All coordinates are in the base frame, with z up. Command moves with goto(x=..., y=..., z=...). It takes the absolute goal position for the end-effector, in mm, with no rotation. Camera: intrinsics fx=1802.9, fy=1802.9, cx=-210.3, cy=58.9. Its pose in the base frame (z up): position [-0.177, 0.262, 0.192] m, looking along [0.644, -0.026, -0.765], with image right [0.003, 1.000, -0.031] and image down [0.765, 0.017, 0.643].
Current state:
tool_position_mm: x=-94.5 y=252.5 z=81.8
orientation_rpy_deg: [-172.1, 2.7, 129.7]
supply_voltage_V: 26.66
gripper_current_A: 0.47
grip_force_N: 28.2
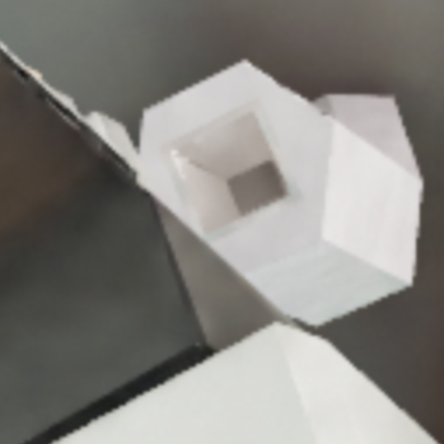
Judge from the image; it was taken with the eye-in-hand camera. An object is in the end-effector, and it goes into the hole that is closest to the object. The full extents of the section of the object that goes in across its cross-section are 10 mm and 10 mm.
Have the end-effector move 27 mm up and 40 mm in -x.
goto(x=-134.5, y=252.5, z=108.8)
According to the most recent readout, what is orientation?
[-172.1, 2.7, 129.7]
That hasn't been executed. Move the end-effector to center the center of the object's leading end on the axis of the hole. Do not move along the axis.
goto(x=-99.7, y=252.5, z=74.3)
